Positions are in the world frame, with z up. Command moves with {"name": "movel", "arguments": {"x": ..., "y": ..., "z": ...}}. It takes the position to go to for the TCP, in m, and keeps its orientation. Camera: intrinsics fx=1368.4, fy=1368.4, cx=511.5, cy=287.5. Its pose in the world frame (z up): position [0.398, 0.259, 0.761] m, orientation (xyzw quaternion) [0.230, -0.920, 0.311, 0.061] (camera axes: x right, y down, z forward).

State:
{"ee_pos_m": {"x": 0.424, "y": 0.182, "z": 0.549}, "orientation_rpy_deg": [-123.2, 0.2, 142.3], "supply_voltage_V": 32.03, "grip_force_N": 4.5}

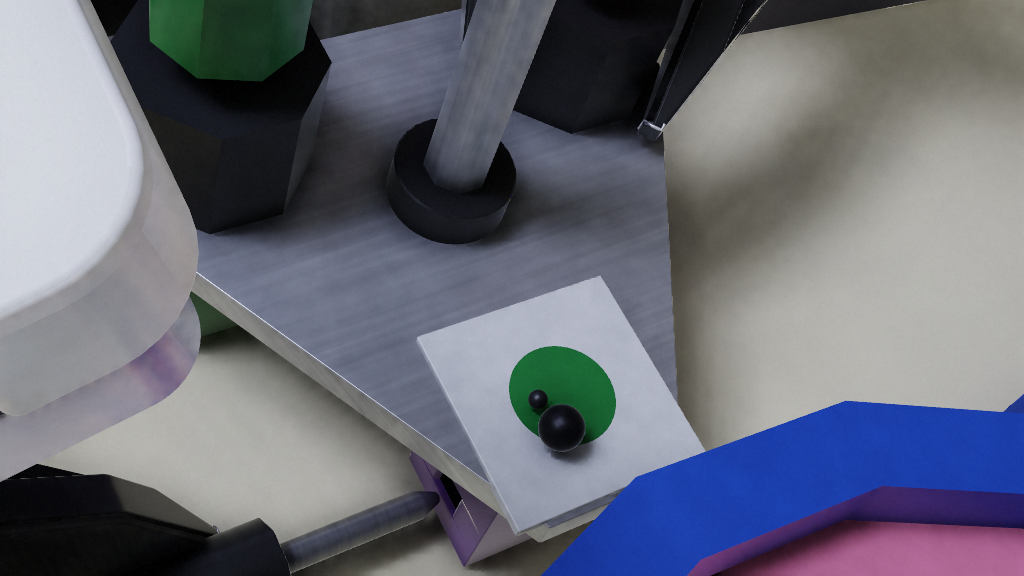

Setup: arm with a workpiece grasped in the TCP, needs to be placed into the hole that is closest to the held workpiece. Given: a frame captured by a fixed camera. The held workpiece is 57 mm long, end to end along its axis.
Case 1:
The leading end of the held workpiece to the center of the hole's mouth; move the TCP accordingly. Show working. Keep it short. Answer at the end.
Now at {"x": 0.424, "y": 0.182, "z": 0.549}
Move by {"x": -0.001, "y": -0.001, "z": 0.002}
x: 0.424 - 0.001 = 0.423
y: 0.182 - 0.001 = 0.181
z: 0.549 + 0.002 = 0.551
Final answer: {"name": "movel", "arguments": {"x": 0.423, "y": 0.181, "z": 0.551}}
